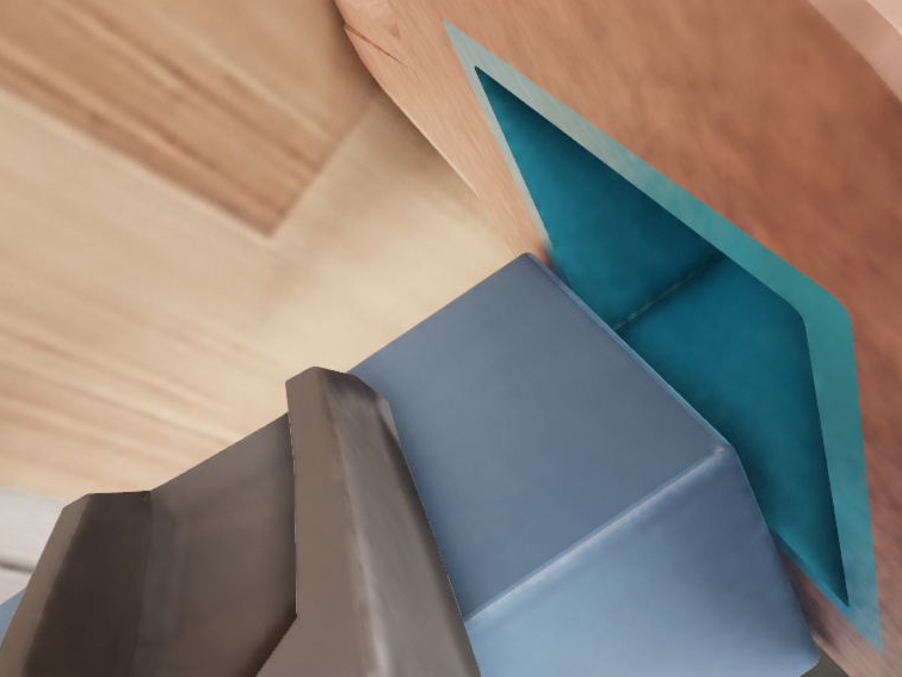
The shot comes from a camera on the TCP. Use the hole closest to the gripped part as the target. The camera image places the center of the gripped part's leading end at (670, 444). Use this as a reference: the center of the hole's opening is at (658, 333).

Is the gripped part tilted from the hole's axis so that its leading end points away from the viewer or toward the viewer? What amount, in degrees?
Toward, 1 degree
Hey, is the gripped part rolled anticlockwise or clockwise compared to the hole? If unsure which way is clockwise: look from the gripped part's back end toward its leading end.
Anticlockwise
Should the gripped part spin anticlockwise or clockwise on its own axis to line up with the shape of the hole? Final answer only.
Clockwise
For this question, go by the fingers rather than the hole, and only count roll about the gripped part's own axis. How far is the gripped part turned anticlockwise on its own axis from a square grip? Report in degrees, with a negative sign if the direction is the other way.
6
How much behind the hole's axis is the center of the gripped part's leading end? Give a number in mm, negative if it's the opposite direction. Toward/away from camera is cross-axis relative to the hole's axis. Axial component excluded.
19
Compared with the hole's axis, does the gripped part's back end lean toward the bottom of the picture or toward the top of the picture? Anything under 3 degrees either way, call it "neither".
neither
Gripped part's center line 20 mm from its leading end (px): (476, 575)
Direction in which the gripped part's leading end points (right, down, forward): [0.83, -0.56, 0.01]
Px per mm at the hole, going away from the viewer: 3.7
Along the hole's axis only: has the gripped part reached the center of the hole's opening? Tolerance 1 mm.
Yes
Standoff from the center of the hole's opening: 1 mm
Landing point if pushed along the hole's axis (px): (675, 441)
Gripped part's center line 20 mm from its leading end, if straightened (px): (477, 578)
